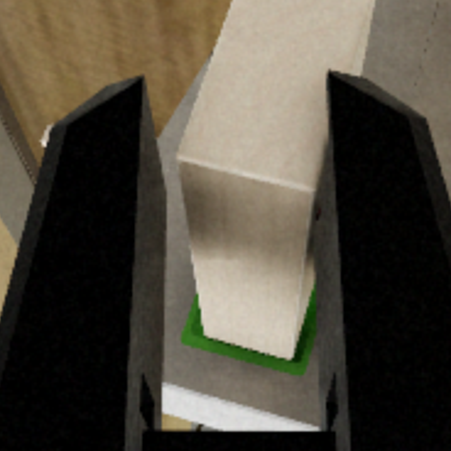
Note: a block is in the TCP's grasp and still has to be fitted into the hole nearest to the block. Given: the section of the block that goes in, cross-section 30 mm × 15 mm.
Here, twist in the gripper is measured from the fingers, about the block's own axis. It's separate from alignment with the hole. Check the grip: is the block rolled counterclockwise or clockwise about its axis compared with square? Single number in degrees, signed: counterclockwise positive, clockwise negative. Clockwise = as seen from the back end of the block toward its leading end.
-17
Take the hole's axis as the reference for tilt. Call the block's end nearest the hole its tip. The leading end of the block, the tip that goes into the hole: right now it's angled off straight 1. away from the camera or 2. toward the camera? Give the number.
1
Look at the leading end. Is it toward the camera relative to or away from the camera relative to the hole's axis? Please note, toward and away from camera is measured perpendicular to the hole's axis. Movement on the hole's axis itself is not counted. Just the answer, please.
toward
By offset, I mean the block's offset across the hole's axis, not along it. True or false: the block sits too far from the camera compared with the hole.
False
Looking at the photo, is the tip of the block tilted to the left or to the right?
To the left.
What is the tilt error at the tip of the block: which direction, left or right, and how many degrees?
Left, 3°
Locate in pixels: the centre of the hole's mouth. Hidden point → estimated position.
(272, 258)
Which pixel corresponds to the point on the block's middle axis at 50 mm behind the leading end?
(279, 106)
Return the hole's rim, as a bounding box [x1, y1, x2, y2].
[188, 163, 352, 364]
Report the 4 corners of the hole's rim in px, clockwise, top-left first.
(247, 163), (352, 185), (300, 364), (188, 334)
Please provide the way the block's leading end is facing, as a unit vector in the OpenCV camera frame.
[0.08, 0.38, 0.92]
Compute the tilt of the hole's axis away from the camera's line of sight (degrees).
25°
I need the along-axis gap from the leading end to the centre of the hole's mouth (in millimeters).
2.6 mm
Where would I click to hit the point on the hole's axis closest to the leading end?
(271, 251)
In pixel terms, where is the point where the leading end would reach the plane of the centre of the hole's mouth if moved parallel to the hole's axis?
(272, 273)
